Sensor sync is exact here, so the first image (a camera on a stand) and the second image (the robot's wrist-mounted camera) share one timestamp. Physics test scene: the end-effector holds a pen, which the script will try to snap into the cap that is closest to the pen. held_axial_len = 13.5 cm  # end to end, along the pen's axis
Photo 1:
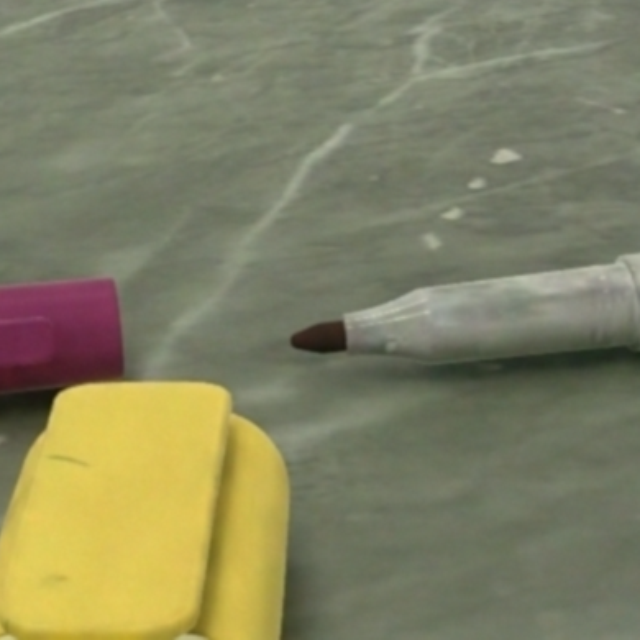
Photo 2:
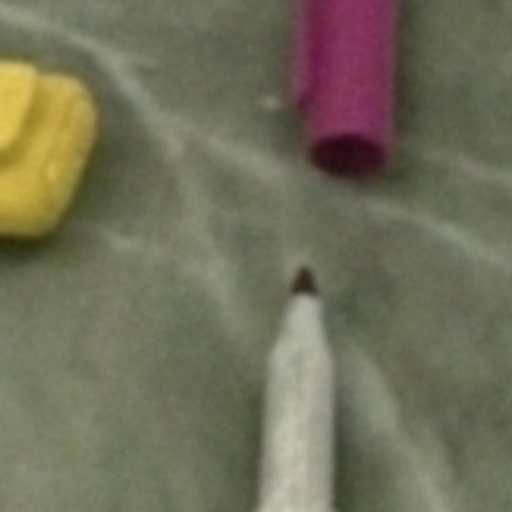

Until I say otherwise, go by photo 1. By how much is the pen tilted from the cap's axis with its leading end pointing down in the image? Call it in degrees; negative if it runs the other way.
1
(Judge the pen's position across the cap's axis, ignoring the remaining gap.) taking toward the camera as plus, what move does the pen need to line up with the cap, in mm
-4.1 mm
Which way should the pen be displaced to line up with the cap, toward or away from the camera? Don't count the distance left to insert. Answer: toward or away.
away
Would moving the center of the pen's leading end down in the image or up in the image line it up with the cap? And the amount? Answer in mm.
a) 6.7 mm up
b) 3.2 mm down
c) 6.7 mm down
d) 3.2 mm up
d
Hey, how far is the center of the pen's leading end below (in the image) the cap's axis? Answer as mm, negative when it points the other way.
3.2
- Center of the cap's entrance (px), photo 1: [118, 328]
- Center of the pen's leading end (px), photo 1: [290, 341]
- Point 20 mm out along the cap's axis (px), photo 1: [307, 309]
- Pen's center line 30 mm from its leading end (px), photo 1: [578, 309]
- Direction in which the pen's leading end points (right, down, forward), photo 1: [-0.99, 0.11, -0.01]
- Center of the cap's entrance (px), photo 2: [348, 155]
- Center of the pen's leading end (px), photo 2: [304, 266]
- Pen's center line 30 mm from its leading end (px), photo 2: [296, 477]
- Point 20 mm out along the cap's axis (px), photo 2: [344, 280]
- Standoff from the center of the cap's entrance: 17.2 mm
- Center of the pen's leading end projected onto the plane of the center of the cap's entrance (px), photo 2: [309, 160]
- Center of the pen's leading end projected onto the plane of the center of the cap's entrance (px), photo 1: [124, 358]
